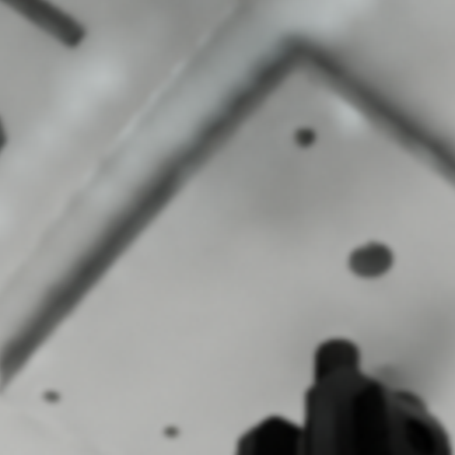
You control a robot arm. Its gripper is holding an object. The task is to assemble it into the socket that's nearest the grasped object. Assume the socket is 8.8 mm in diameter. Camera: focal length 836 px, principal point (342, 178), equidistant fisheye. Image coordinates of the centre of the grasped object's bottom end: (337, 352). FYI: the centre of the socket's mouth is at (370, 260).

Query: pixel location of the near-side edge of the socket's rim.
(368, 243)
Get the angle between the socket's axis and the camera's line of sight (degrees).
41 deg
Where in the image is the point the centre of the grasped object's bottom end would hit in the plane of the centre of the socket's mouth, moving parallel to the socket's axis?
(328, 284)
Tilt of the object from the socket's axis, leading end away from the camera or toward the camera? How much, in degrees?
Hard to tell from this view: somewhere between 6 deg toward and 25 deg away. A closer look or another angle would help.
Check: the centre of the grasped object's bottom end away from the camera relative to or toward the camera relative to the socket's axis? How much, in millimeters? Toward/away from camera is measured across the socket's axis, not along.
Away, 4.7 mm
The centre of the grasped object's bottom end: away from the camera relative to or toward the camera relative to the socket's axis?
Away
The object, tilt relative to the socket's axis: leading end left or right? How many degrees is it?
Hard to tell from this view: probably between 13 deg left and 18 deg right. A closer look or another angle would help.
